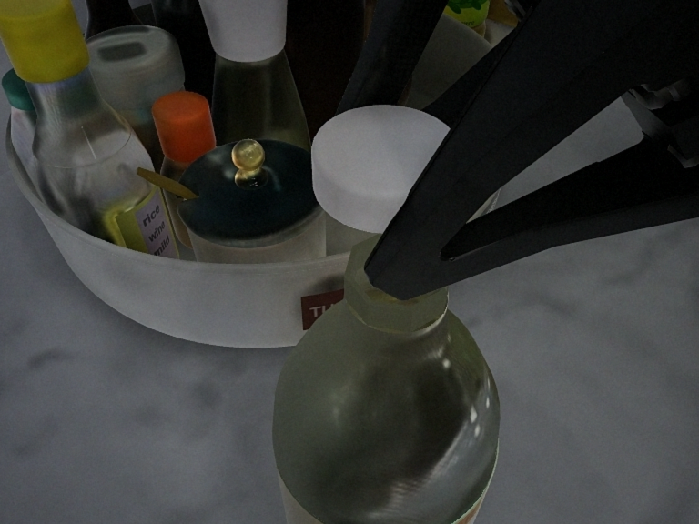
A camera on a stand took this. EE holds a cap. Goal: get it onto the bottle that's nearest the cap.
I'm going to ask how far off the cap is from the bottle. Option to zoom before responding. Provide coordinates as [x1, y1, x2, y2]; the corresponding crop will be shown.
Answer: [220, 110, 470, 360]
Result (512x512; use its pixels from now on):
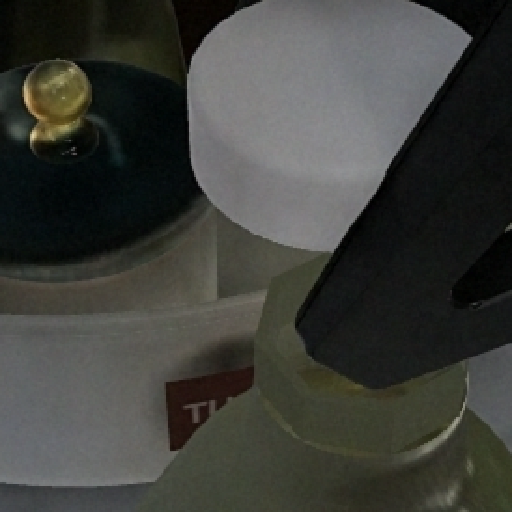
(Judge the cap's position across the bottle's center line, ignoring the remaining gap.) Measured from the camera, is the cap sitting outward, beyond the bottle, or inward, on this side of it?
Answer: Outward
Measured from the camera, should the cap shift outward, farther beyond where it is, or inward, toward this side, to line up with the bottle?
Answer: Inward
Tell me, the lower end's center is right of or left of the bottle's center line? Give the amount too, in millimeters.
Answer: left, 5 mm
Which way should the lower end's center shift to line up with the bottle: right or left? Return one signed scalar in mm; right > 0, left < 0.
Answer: 5
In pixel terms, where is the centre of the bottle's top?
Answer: (365, 324)
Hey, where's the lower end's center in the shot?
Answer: (336, 157)
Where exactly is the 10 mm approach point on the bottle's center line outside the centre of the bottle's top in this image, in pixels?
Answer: (371, 263)
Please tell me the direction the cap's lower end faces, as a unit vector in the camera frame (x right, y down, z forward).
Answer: [-0.01, 0.67, 0.74]
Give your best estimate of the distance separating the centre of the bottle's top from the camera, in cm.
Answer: 14.6 cm
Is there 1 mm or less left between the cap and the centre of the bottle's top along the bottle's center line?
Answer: no
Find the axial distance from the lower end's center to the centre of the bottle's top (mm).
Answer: 19 mm
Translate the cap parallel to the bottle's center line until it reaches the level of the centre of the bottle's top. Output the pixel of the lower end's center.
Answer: (329, 280)
